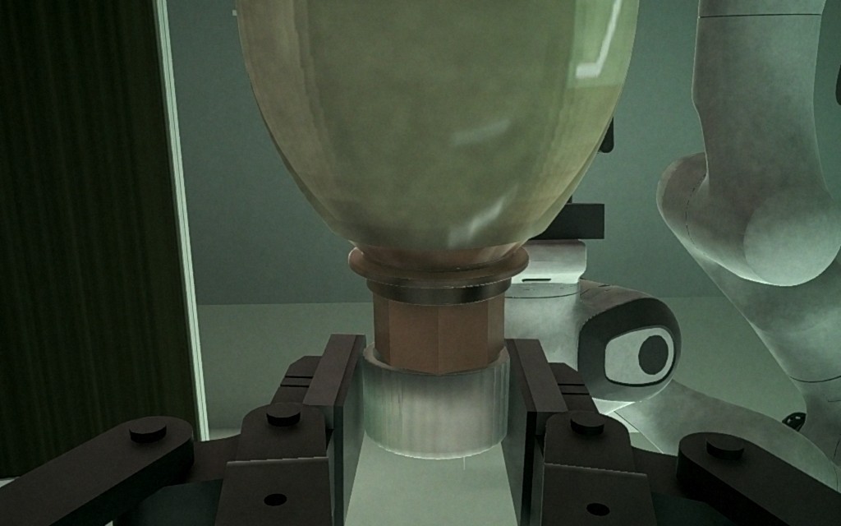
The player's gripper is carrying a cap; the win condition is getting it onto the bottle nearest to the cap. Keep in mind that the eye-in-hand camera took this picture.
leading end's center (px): [436, 351]
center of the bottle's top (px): [439, 347]
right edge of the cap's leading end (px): [511, 351]
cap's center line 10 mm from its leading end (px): [436, 400]
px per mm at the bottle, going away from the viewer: 2.1
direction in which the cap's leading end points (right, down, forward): [0.00, -0.99, -0.17]
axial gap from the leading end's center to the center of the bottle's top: 3.5 mm
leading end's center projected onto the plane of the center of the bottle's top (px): [436, 334]
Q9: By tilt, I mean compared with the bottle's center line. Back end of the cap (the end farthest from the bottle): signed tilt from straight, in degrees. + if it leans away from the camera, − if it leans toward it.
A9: -6°
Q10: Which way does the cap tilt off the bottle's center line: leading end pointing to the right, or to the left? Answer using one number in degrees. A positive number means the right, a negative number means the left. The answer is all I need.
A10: 1
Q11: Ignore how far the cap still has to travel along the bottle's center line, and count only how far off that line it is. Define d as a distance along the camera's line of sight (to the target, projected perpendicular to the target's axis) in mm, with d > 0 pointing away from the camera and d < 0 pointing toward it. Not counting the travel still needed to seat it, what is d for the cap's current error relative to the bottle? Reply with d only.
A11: 6.7
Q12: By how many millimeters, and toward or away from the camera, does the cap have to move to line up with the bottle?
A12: 6.7 mm toward the camera.
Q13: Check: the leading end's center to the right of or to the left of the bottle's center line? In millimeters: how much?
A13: 0.6 mm left
